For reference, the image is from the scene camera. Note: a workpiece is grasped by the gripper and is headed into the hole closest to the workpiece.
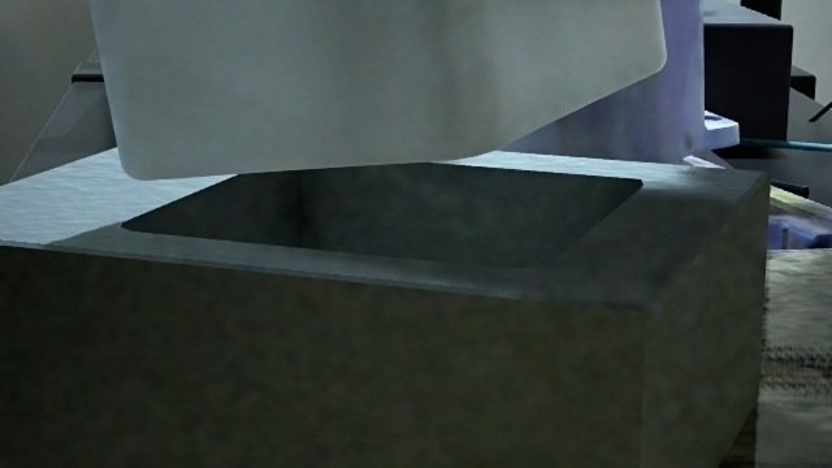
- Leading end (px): [405, 123]
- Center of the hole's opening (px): [398, 202]
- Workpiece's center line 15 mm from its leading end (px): [390, 38]
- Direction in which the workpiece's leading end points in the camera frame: [0.17, 0.96, 0.21]
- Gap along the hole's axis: 15 mm
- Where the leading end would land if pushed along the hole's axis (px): [404, 207]
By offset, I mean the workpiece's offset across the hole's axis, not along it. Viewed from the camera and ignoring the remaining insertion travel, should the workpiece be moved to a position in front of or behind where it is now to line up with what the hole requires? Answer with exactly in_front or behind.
behind
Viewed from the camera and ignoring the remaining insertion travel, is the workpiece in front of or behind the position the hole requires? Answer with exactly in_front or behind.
in_front
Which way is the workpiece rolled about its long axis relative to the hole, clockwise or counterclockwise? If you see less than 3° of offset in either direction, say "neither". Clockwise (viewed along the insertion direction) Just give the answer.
Clockwise
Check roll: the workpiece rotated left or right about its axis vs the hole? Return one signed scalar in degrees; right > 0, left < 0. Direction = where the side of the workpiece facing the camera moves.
-11.2
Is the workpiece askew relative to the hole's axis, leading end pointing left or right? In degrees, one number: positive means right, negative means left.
10.6
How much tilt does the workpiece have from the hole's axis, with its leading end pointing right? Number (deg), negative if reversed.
10.6
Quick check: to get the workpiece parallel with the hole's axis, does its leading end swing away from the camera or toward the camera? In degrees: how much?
Away, 1.1°
